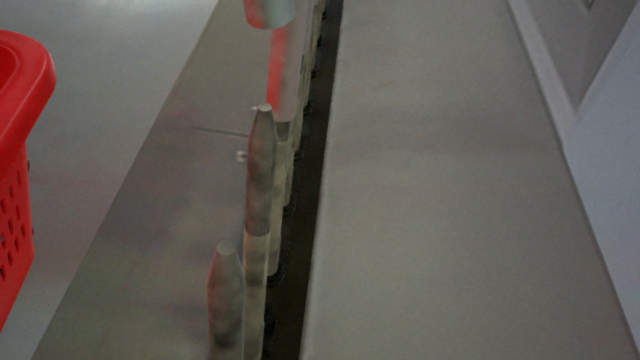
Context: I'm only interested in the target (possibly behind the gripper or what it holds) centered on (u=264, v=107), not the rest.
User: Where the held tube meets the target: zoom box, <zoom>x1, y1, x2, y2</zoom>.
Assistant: <zoom>170, 0, 340, 170</zoom>
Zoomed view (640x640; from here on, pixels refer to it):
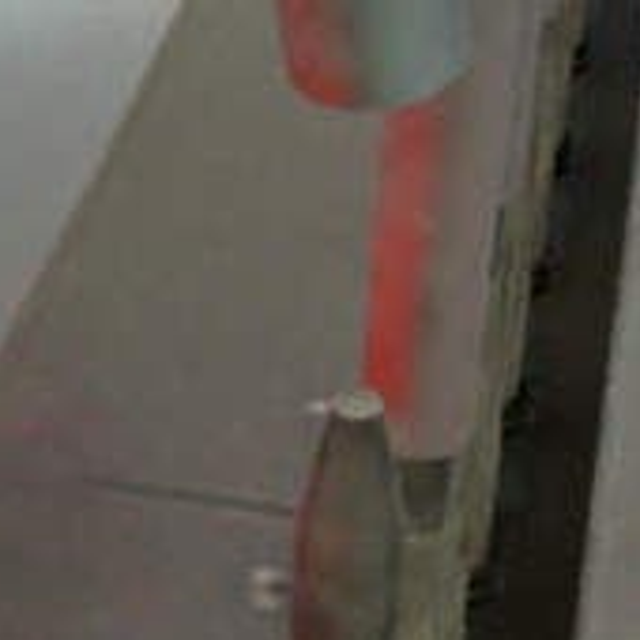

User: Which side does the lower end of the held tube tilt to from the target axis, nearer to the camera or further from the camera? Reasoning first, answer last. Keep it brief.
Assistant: If it were straight, the held tube would be seen about 63° from end-on
It's seen about 57° from end-on
Its upper end leans 63 - 57 = 6° nearer to the camera, so its lower end points further from the camera
Answer: further

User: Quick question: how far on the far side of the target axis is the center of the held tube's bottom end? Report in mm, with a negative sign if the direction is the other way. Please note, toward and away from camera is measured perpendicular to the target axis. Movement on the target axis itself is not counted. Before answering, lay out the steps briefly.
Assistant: Lower end at [377, 56], target at [357, 402]
Gap along the axis ≈ 28.0 mm
Pushed straight on, it lands at [356, 402]
Its miss has a component of 0.4 px further from the camera
Scale that way ≈ 8.03 px/mm
Offset = 0.4 / 8.03 = 0.0 mm
Answer: 0.0

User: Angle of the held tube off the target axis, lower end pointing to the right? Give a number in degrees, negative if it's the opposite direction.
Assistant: 11

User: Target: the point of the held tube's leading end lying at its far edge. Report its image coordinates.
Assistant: [378, 4]

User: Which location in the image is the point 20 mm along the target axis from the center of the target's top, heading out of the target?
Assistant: [371, 166]

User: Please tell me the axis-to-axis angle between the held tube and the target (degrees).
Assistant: 12 degrees
